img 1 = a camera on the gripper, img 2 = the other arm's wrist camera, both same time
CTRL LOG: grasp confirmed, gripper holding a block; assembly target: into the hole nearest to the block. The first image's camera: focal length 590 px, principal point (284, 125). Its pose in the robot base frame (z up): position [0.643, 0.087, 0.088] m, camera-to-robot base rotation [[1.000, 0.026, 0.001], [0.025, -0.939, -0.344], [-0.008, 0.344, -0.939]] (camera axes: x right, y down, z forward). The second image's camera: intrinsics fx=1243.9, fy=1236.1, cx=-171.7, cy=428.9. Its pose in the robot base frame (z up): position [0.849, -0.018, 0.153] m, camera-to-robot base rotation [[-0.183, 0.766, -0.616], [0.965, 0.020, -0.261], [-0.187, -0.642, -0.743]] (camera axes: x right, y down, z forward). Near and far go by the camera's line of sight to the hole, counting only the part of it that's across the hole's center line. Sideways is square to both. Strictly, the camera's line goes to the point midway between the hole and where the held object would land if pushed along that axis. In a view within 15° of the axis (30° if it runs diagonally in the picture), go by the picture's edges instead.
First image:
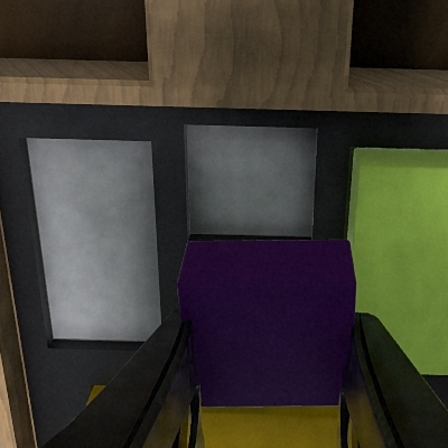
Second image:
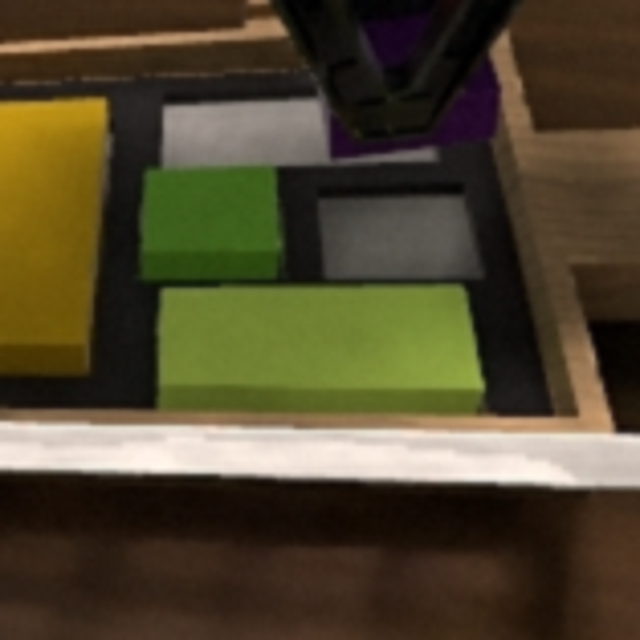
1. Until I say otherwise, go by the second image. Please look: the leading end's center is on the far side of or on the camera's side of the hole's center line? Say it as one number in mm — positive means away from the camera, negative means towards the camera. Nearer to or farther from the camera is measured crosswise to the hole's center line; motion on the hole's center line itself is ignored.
-6.6
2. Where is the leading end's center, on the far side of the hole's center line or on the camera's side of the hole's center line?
Camera's side
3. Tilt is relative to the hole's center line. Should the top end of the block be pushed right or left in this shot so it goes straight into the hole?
Right.
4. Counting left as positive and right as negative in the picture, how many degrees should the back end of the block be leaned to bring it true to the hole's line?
-5.8°
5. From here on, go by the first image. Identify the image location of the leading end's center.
(270, 300)
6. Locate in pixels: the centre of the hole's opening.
(250, 186)
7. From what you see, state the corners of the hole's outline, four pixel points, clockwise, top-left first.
(183, 124), (318, 127), (312, 245), (187, 241)
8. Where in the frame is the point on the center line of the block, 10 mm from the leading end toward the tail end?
(268, 344)
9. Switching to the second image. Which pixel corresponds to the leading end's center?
(400, 106)
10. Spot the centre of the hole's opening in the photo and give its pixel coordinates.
(396, 229)
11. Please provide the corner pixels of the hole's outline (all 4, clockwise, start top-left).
(315, 185), (465, 181), (486, 278), (324, 279)
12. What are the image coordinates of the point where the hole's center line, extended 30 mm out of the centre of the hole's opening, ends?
(420, 109)
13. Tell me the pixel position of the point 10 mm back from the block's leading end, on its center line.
(402, 60)
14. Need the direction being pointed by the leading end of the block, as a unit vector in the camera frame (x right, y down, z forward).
[0.29, 0.64, 0.72]
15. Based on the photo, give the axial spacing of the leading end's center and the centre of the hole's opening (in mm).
35.2
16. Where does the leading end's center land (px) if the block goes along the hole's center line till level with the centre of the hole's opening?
(374, 248)
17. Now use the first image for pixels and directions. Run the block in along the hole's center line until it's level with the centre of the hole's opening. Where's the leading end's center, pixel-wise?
(274, 206)
